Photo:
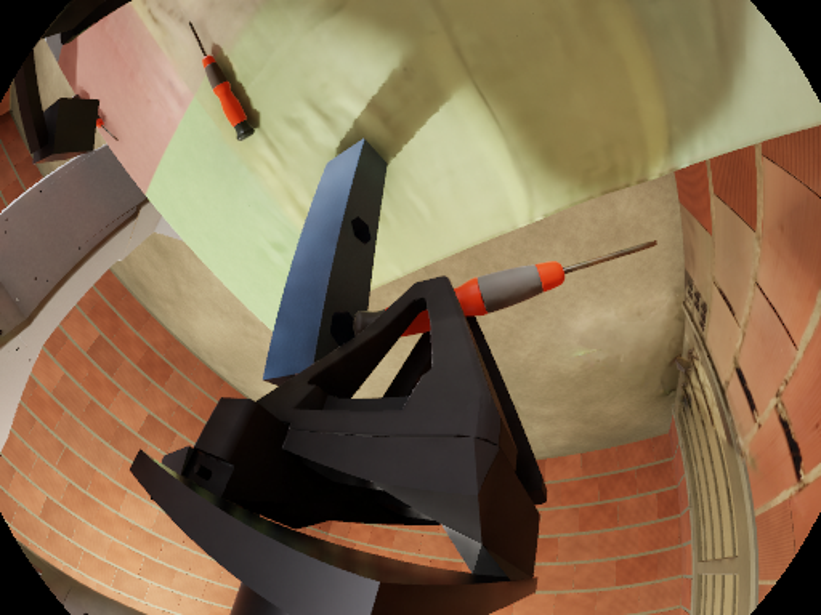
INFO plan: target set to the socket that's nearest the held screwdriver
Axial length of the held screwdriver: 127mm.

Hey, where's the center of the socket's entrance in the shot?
(345, 330)
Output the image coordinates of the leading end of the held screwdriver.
(360, 331)
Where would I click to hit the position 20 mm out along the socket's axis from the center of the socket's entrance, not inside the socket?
(380, 319)
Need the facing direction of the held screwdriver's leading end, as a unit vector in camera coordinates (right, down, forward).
[-0.91, 0.28, 0.31]
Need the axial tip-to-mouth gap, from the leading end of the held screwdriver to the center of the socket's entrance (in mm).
8.0
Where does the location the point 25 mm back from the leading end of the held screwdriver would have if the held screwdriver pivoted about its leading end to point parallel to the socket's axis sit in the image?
(409, 317)
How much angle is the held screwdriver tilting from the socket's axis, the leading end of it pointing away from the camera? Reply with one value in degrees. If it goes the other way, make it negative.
-11.8
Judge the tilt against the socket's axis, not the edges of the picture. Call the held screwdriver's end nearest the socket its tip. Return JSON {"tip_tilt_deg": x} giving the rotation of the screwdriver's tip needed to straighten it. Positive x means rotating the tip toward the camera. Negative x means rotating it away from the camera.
{"tip_tilt_deg": -11.8}
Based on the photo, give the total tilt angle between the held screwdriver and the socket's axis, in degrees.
11.8
